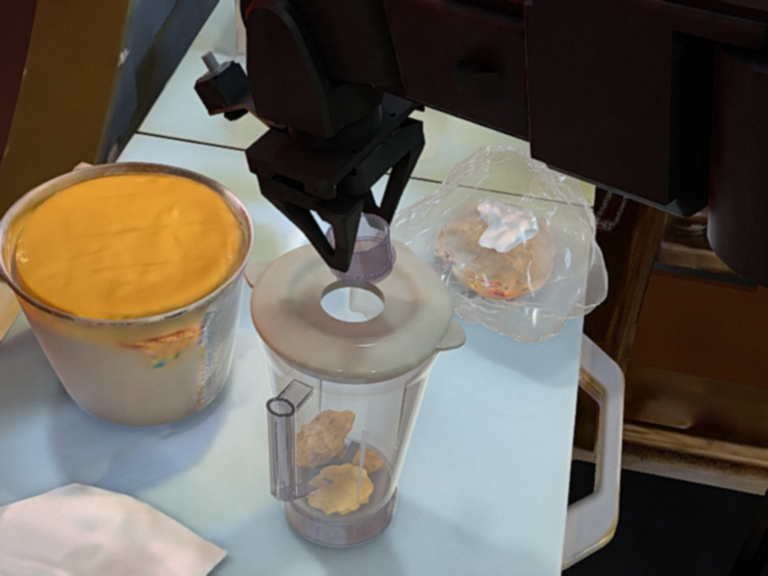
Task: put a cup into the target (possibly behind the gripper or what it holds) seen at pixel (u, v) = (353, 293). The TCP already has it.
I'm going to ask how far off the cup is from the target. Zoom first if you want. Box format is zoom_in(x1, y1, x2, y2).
zoom_in(270, 180, 510, 420)
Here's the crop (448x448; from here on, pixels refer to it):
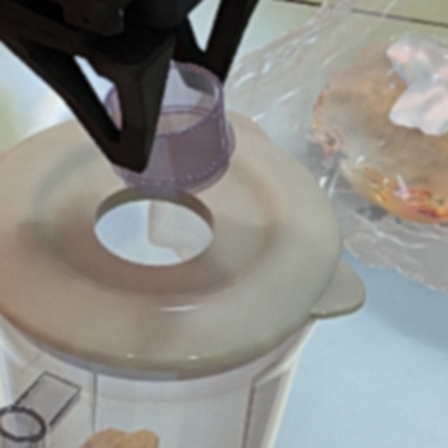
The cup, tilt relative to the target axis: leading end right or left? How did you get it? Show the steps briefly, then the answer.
Leading end at (174, 163)
20 mm back along its center line: (166, 119)
If it were straight, that would be at (177, 120)
The difference has a component of 11.1 px left
At about 2.84 px/mm, that's 11.1 / 2.84 = 3.9 mm
Its rear end leans asin(3.9 / 20) = 11° that way, so its leading end points right
Answer: right
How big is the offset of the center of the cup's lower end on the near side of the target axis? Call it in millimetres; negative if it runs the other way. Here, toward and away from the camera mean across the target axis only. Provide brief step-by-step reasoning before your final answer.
Leading end at (174, 163), target at (155, 211)
Gap along the axis ≈ 21.8 mm
Pushed straight in, it lands at (171, 209)
Its miss has a component of 2.3 px to the far side
Scale that way ≈ 1.8 px/mm
Offset = 2.3 / 1.8 = 1.3 mm
Answer: -1.3
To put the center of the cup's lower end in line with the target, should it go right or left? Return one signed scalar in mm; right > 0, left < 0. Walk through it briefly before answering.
Leading end at (174, 163), target at (155, 211)
Gap along the axis ≈ 21.8 mm
Pushed straight in, it lands at (171, 209)
Its miss has a component of 15.5 px right
Scale that way ≈ 2.75 px/mm
Offset = 15.5 / 2.75 = 5.6 mm
Answer: -5.6
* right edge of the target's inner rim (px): (280, 219)
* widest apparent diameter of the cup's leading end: 112 px
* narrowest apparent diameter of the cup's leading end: 69 px
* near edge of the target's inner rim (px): (149, 296)
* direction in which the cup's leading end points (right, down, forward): [0.13, 0.77, 0.63]
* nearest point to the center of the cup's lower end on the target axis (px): (158, 165)
